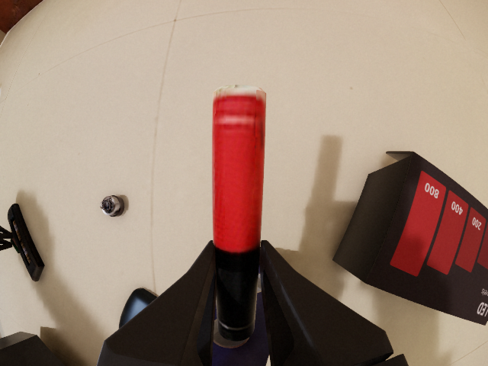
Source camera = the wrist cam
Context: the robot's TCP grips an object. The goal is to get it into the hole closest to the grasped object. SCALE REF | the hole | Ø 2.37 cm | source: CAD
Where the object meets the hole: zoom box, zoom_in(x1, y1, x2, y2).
zoom_in(180, 190, 330, 340)
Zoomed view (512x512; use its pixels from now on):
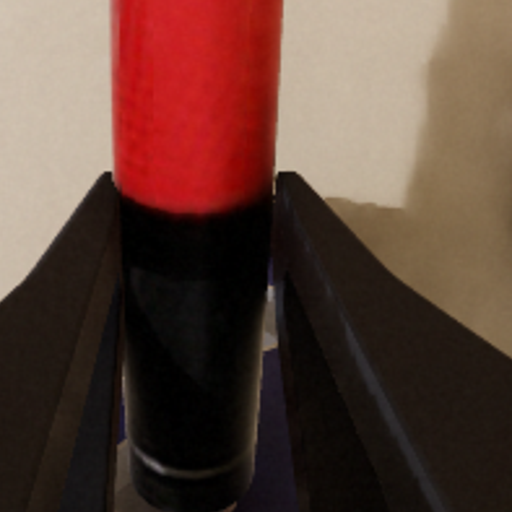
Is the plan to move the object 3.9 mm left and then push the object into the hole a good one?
No. Swing the object's tail end 4° right and 5° towards the camera, pivoting on its leading end. Then make that move, and push it straight in.
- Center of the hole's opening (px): (168, 482)
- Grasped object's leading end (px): (190, 475)
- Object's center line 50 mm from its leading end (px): (191, 261)
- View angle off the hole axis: 34°
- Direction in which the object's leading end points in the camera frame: [-0.02, 0.98, 0.22]
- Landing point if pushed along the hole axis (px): (190, 483)
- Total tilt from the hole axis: 6°
